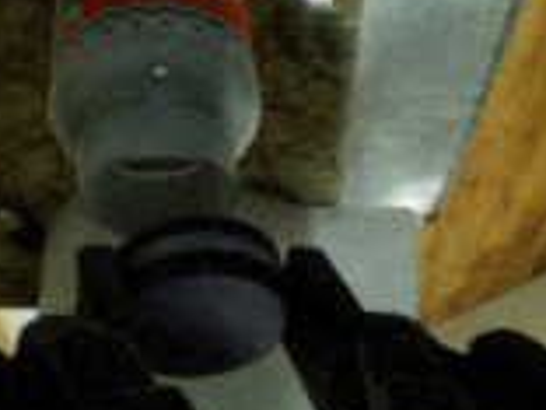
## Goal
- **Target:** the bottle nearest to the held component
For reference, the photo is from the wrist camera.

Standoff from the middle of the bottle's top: 14 mm
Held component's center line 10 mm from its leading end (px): (197, 312)

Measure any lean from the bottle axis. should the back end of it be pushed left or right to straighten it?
left

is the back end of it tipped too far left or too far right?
right
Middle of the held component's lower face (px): (193, 276)

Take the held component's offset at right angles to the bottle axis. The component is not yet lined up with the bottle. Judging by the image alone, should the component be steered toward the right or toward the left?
Toward the left
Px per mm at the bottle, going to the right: 4.5
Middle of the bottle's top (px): (157, 199)

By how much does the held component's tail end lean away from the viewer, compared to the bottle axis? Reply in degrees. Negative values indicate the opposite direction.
-11

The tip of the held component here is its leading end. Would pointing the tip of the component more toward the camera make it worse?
No

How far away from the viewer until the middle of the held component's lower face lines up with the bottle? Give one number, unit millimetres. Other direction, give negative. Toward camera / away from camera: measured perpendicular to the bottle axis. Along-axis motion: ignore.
-10

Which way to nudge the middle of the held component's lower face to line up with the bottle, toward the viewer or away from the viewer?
Toward
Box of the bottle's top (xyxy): [75, 149, 238, 242]
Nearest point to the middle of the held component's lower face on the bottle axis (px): (159, 255)
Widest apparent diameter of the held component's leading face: 179 px
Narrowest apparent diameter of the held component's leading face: 115 px
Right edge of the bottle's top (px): (239, 196)
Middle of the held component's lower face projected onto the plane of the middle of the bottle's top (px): (190, 222)
